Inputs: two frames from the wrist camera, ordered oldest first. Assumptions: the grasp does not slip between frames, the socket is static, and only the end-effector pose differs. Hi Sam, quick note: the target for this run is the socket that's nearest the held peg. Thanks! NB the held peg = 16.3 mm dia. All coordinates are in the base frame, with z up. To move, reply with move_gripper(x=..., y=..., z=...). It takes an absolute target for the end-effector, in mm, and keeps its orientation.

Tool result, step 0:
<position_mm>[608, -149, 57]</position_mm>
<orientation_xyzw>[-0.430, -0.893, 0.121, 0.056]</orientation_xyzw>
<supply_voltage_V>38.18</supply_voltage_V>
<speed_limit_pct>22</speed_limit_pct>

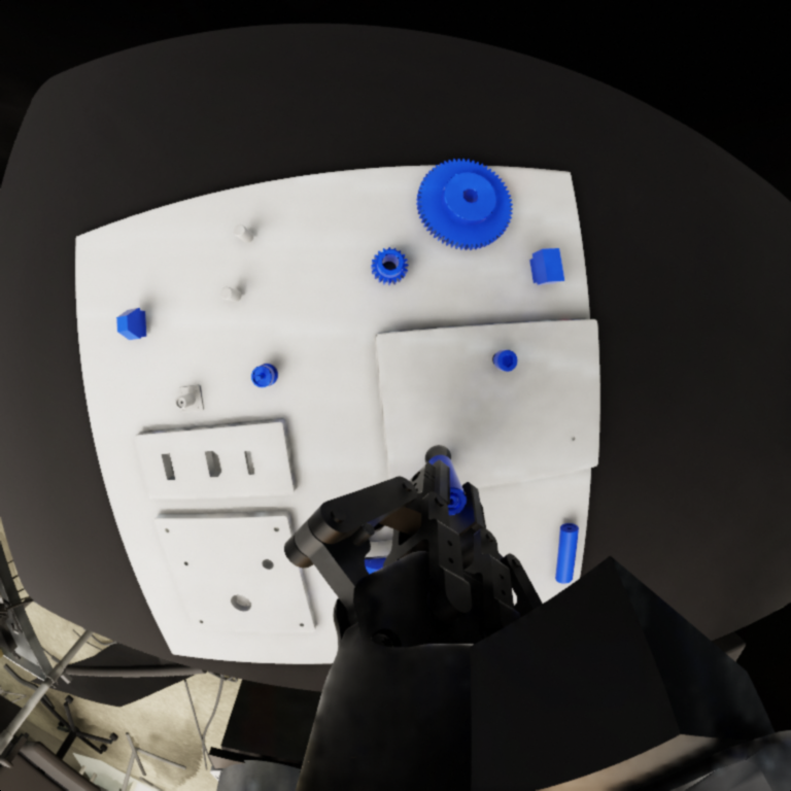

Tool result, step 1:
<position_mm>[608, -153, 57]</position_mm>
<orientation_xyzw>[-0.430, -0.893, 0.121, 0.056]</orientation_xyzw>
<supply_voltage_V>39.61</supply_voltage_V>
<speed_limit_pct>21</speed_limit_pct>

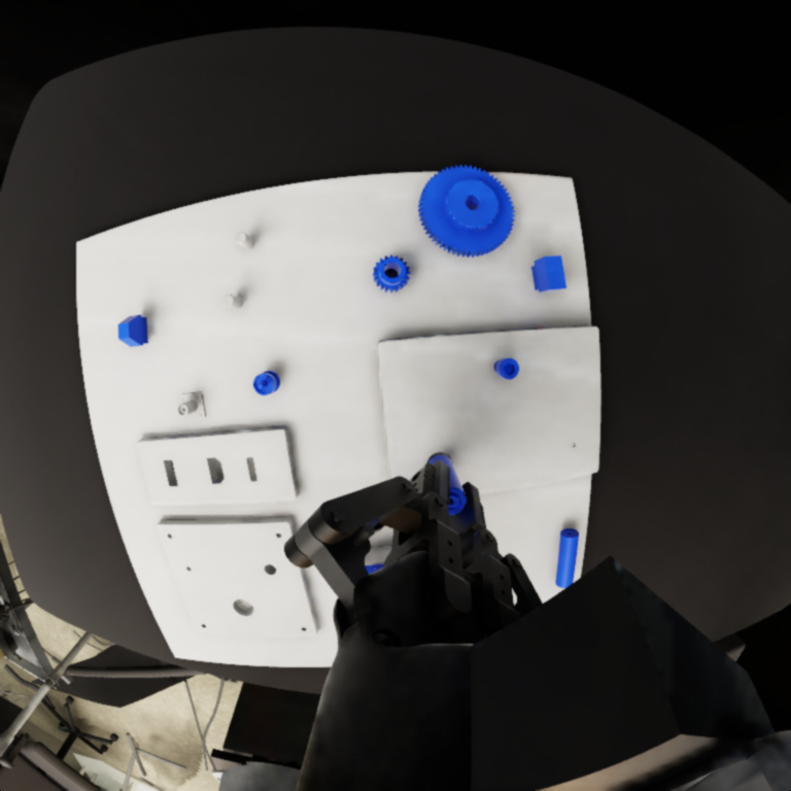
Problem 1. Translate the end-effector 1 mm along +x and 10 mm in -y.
move_gripper(x=609, y=-163, z=57)

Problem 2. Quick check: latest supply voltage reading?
39.61 V

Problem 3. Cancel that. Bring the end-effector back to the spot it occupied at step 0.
move_gripper(x=608, y=-149, z=57)
